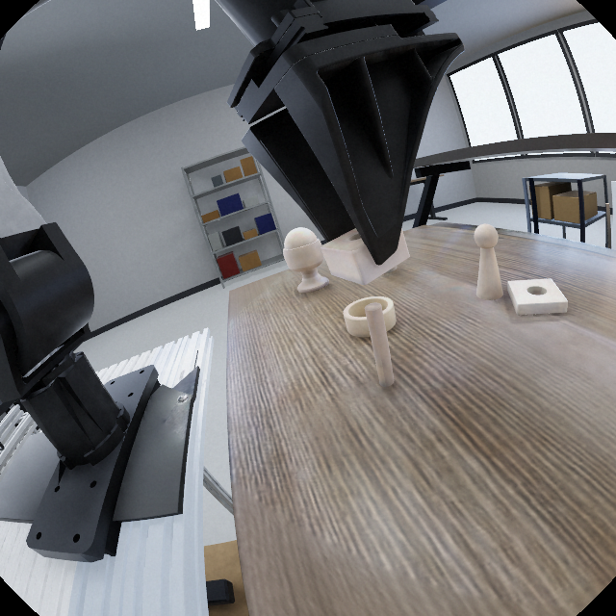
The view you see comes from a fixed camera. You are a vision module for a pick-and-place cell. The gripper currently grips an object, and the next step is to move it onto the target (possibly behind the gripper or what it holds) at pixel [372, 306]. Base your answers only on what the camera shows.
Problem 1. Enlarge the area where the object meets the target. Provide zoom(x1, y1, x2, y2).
zoom(300, 220, 420, 340)
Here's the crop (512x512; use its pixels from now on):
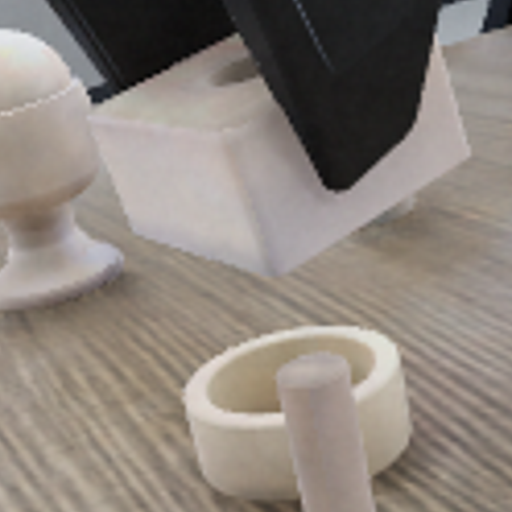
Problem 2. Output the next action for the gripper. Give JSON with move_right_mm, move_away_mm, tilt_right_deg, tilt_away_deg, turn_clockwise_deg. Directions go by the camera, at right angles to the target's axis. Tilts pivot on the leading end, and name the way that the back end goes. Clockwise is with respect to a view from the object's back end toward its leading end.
{"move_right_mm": -2.4, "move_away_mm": -0.7, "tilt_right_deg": 6, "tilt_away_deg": 5, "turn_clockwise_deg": 0}
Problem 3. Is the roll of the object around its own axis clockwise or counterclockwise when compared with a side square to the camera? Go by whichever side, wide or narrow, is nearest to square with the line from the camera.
counterclockwise
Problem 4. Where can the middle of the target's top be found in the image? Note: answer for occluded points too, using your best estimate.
(311, 367)
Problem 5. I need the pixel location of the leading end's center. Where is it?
(294, 195)
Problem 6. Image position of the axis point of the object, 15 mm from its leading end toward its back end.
(251, 71)
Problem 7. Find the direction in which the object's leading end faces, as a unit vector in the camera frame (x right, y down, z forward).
[0.38, 0.83, 0.41]
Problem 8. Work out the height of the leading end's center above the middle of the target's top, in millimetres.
20.5 mm
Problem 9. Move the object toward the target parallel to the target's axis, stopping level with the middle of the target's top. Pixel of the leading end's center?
(330, 360)
